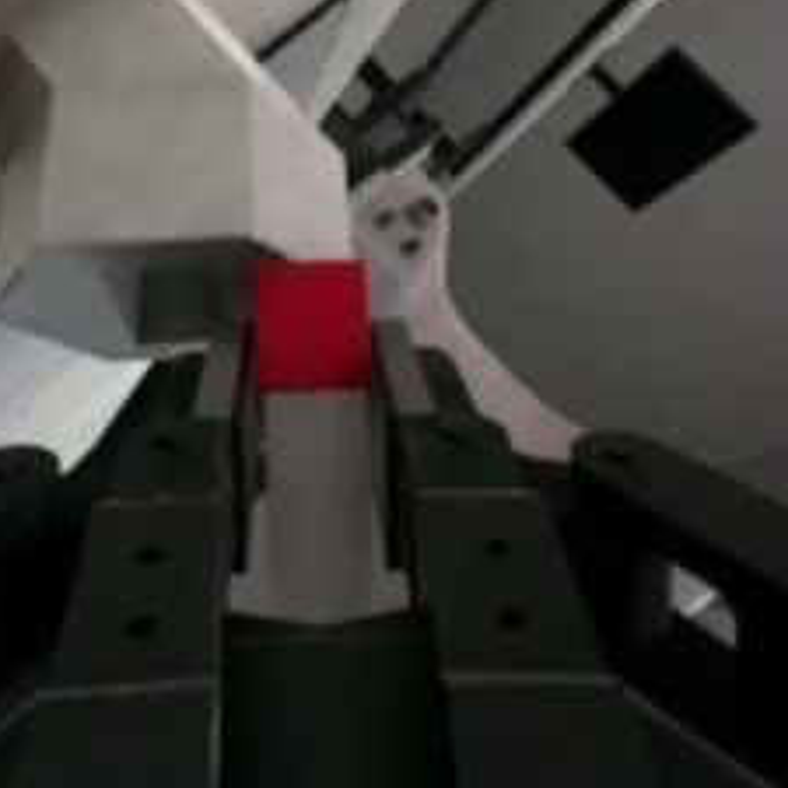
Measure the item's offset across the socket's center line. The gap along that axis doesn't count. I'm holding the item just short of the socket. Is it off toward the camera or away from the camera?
It's off toward the camera.

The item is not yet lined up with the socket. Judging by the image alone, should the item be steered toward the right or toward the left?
Toward the left

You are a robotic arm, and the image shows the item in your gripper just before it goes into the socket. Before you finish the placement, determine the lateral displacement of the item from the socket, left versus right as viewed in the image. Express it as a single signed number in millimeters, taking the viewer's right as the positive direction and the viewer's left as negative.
+24.1 mm

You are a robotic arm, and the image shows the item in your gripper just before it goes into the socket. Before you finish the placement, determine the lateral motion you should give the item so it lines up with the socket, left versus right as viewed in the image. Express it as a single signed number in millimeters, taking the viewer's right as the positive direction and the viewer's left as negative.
-24.1 mm
